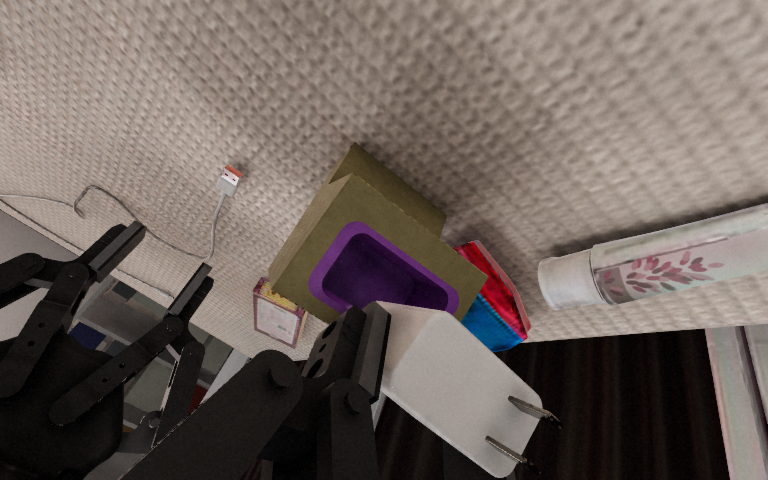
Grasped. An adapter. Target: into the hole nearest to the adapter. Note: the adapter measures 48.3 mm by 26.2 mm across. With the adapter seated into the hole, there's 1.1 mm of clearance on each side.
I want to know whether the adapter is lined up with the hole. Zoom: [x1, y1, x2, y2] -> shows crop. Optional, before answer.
[220, 50, 650, 480]
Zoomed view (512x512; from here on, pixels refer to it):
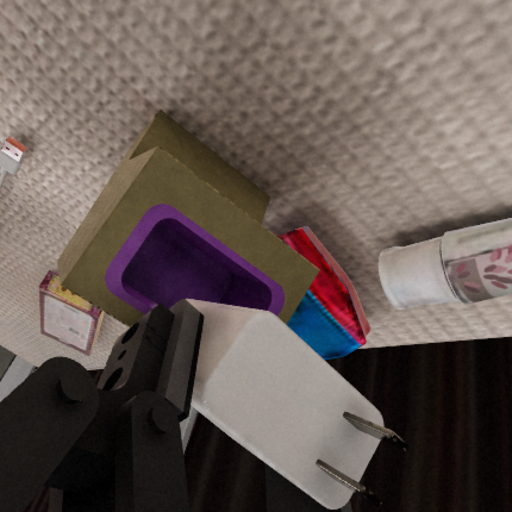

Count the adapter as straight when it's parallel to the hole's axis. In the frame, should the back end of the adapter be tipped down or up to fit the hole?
down

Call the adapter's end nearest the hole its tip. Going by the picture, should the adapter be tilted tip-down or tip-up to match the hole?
tip-up

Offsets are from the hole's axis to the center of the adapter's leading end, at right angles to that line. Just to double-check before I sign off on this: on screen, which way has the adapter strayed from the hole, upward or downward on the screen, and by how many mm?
Downward, 25.8 mm

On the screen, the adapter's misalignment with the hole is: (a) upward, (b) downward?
(b) downward

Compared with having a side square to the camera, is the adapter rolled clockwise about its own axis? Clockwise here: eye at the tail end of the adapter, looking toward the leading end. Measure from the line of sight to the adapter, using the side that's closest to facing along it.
yes

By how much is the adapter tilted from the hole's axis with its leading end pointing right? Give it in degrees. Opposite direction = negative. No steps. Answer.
-4.9

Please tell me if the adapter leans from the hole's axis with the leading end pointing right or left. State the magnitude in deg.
left, 4.9°

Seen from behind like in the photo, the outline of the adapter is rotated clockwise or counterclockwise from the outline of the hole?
clockwise

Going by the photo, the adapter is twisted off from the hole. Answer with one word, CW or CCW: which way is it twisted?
CW

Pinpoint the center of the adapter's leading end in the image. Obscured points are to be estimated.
(212, 369)

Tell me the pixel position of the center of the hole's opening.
(200, 289)

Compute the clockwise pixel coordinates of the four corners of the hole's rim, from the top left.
(164, 211), (277, 292), (234, 361), (114, 284)

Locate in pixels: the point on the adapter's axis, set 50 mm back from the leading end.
(303, 412)

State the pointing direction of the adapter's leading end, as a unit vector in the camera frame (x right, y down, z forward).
[-0.38, 0.09, 0.92]

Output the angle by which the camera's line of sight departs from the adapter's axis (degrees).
27.0°

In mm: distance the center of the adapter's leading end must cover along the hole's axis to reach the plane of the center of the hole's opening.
5.5 mm

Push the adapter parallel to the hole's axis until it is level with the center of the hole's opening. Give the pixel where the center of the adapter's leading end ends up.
(207, 363)

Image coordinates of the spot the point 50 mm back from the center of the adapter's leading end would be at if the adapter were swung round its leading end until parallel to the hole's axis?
(288, 446)
